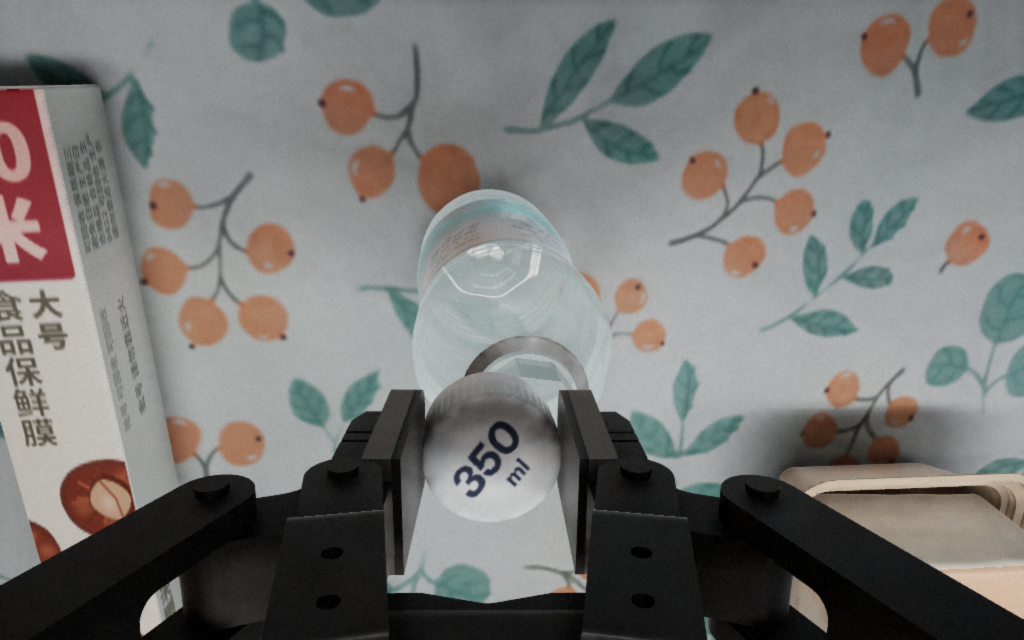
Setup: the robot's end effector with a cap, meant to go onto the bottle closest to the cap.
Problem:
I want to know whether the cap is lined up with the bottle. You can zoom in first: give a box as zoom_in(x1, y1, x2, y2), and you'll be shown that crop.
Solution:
zoom_in(340, 260, 680, 600)
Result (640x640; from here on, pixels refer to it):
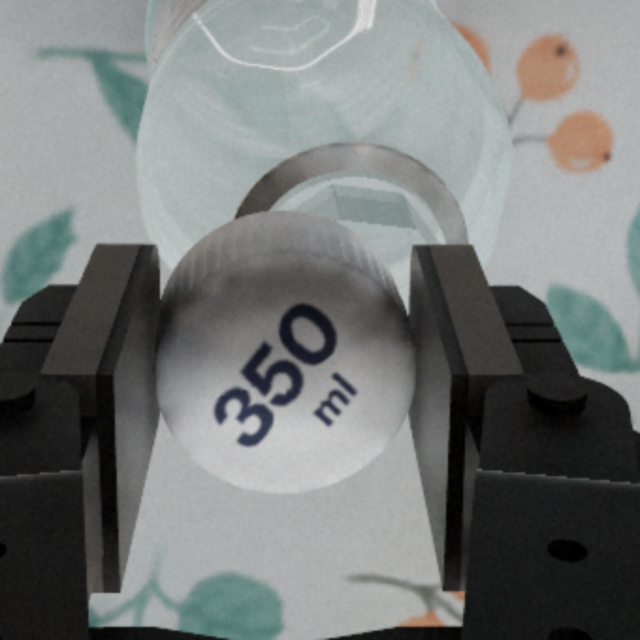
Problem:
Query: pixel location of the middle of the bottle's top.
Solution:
(360, 309)
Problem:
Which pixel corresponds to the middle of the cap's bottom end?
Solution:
(280, 326)
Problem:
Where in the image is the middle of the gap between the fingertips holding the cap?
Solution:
(285, 345)
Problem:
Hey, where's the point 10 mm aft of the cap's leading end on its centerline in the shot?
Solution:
(285, 361)
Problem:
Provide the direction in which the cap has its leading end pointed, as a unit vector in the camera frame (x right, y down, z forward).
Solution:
[-0.09, -0.25, 0.96]
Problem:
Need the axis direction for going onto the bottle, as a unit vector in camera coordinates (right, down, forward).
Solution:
[-0.09, -0.33, 0.94]
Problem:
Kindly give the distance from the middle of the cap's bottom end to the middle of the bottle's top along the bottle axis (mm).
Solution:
2 mm
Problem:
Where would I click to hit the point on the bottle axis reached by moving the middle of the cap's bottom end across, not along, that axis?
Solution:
(362, 316)
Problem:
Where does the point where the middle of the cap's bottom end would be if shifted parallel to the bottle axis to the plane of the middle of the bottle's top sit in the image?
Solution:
(279, 319)
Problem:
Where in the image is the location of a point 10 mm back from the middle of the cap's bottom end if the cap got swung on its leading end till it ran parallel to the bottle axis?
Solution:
(285, 368)
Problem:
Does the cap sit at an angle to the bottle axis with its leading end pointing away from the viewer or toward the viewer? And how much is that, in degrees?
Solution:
Away, 5°
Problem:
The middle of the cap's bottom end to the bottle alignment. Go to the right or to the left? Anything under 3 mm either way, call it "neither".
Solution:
Right
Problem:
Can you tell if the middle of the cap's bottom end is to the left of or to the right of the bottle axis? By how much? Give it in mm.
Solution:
Left, 10 mm
